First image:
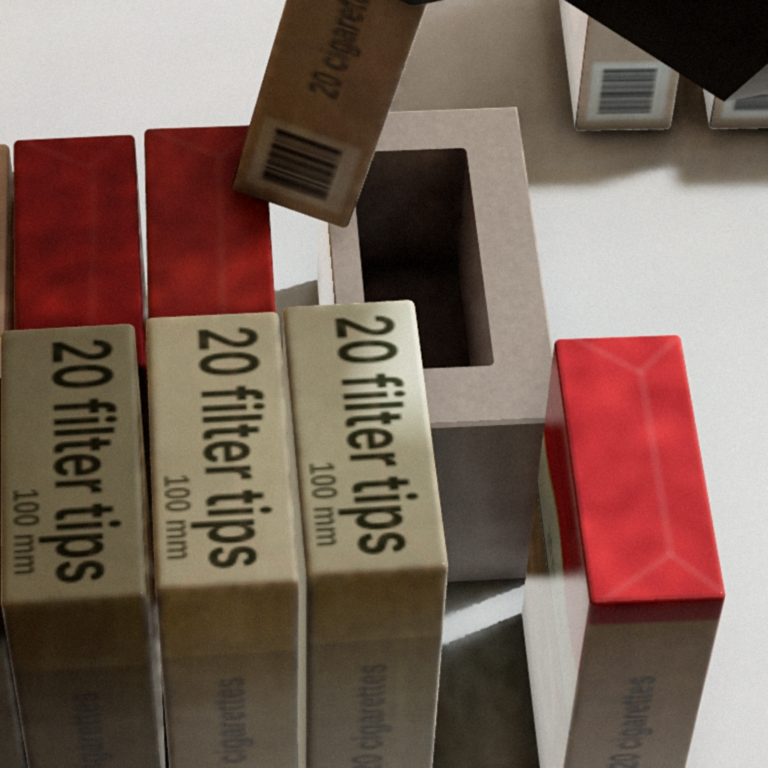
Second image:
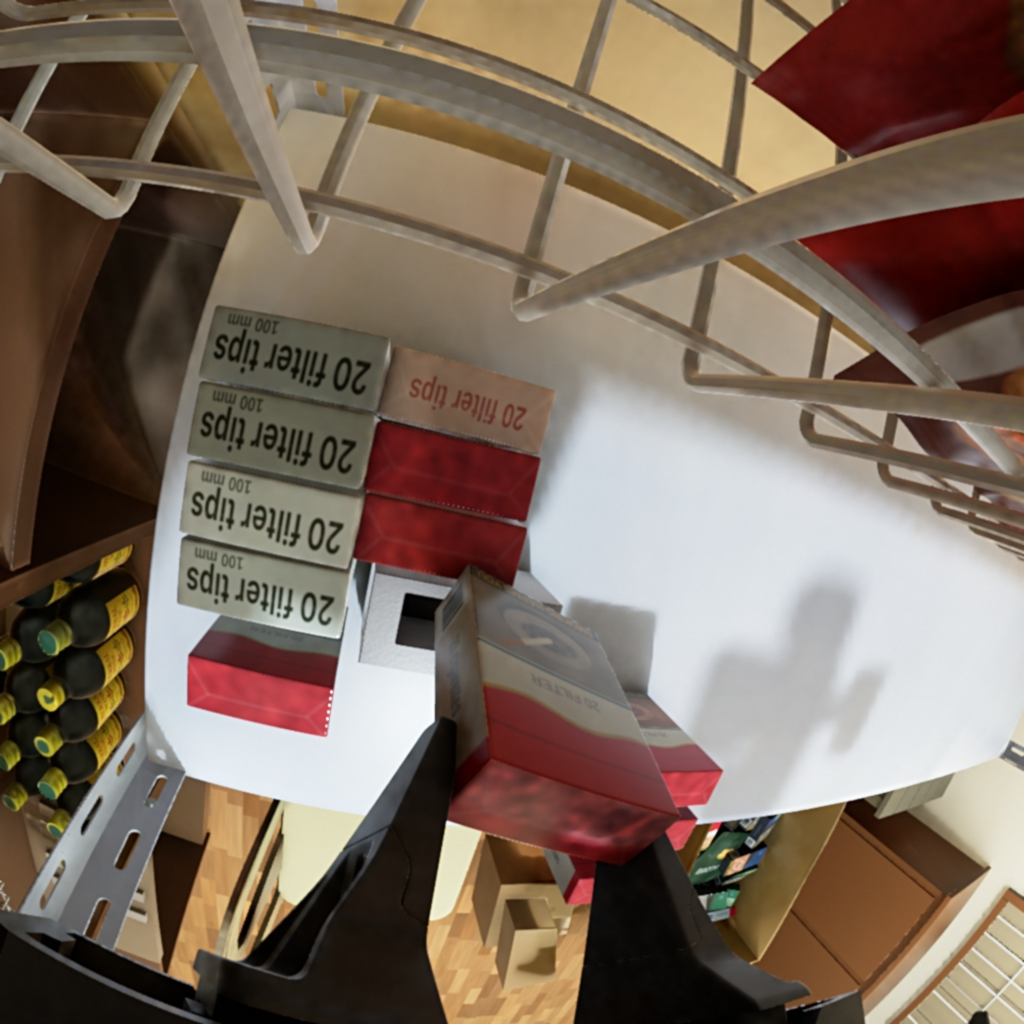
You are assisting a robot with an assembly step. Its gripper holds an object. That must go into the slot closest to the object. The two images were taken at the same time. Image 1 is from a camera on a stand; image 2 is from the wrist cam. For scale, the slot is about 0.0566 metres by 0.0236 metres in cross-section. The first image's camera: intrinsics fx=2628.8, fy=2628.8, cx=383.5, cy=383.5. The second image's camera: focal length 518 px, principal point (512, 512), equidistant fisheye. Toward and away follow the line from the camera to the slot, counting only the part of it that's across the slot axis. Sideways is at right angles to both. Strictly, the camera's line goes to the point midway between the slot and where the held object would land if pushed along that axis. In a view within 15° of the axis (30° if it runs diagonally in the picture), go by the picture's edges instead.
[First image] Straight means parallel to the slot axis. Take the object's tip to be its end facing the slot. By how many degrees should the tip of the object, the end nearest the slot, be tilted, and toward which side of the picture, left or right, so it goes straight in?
12° to the right
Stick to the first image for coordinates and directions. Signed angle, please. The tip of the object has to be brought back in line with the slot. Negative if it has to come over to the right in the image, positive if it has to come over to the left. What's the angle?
-12°
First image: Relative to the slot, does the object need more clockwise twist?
No.
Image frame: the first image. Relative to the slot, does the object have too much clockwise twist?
Yes.
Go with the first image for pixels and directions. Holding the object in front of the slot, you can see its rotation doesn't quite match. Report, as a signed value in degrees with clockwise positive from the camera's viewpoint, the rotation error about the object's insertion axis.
+18 degrees
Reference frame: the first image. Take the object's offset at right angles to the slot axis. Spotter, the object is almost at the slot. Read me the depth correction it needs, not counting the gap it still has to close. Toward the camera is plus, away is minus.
+8.0 mm
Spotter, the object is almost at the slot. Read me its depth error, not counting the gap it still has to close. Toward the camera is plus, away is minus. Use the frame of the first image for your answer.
-8.0 mm
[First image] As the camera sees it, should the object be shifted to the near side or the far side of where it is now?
the near side
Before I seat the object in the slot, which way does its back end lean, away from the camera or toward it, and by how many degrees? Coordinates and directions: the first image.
Toward the camera, by 3 degrees.
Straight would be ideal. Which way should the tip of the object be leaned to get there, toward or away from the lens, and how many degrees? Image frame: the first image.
Toward the lens, 3°
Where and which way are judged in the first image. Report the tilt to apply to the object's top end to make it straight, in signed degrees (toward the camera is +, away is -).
-3°
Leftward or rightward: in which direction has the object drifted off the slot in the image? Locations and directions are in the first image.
Leftward
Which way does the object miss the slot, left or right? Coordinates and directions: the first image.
left
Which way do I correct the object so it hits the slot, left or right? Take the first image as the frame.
right
